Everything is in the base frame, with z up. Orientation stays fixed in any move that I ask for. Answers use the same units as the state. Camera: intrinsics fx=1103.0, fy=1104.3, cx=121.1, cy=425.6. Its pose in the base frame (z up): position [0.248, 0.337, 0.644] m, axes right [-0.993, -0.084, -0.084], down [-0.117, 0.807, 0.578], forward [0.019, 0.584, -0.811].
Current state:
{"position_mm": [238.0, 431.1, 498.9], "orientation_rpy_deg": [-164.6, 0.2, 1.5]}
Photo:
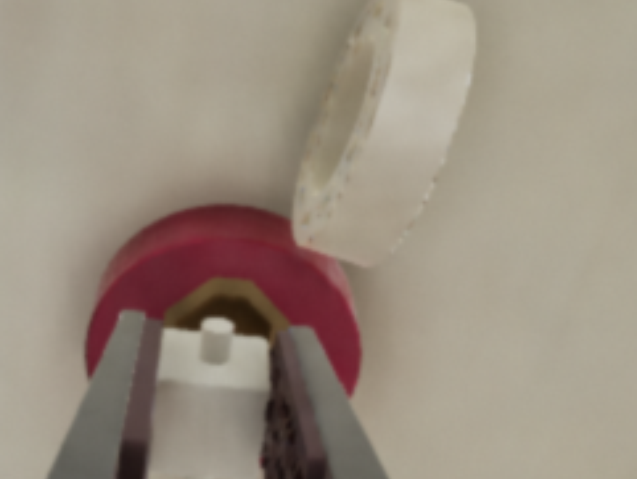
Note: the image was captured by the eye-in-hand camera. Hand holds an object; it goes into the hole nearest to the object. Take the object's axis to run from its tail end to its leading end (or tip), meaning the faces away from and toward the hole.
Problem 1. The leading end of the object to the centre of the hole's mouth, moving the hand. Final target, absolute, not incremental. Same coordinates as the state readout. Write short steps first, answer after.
Now at [238.0, 431.1, 498.9]
Move by [-3.6, 13.2, -25.5]
x: 238.0 - 3.6 = 234.4
y: 431.1 + 13.2 = 444.3
z: 498.9 - 25.5 = 473.4
=> [234.4, 444.3, 473.4]

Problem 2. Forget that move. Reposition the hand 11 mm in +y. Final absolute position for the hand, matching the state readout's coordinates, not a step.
[238.0, 442.1, 498.9]
